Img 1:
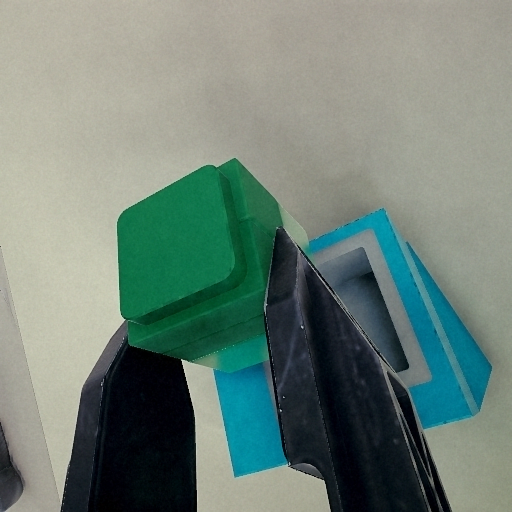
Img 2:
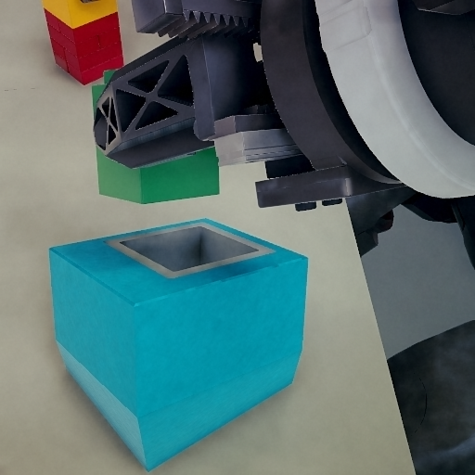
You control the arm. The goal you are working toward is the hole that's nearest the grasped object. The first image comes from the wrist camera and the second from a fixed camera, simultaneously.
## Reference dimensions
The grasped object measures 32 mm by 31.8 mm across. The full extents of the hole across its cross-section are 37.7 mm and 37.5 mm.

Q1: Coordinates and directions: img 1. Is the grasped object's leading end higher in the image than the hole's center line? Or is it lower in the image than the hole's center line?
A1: Higher
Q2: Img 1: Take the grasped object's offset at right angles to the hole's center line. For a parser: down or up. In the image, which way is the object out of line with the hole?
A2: up
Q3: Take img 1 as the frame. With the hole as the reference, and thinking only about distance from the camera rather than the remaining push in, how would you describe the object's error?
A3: Further from the camera than the target
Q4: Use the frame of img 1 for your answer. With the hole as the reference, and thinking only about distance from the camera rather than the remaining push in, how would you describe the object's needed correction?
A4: Closer to the camera
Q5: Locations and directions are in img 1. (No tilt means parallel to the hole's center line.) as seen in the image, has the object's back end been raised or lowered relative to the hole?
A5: it's been raised.
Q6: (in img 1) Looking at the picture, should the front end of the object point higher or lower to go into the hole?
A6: higher
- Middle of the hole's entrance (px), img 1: [325, 325]
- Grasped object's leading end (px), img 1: [267, 300]
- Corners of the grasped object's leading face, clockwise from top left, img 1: [212, 271], [305, 229], [337, 336], [228, 374]
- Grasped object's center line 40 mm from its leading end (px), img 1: [178, 246]
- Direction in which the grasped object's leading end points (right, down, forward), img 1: [0.47, 0.36, 0.80]
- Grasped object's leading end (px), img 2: [158, 194]
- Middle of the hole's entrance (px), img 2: [188, 246]
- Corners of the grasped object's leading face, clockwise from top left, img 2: [98, 194], [172, 186], [220, 194], [142, 204]
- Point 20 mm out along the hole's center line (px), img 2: [188, 193]
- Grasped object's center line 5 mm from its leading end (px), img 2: [158, 180]
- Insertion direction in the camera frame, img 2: [-0.03, 0.95, 0.30]
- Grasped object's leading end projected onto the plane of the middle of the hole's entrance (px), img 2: [159, 244]
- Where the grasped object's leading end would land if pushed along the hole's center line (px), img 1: [295, 311]
